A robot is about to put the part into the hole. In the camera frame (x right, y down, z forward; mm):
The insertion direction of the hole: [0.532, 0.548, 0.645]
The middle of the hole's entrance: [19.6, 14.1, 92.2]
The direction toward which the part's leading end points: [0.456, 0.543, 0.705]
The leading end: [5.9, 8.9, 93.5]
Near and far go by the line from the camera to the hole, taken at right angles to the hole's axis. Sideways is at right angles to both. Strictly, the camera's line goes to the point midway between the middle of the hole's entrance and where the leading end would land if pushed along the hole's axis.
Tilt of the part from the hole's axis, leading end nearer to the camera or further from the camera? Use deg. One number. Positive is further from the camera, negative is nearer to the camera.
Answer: 5
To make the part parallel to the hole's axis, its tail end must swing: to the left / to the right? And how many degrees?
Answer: 3° left
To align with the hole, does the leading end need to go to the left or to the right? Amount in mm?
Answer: 6.4 mm right
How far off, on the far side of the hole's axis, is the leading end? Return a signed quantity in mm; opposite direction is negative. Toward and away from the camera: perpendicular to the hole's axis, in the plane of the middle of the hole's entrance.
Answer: 9.4
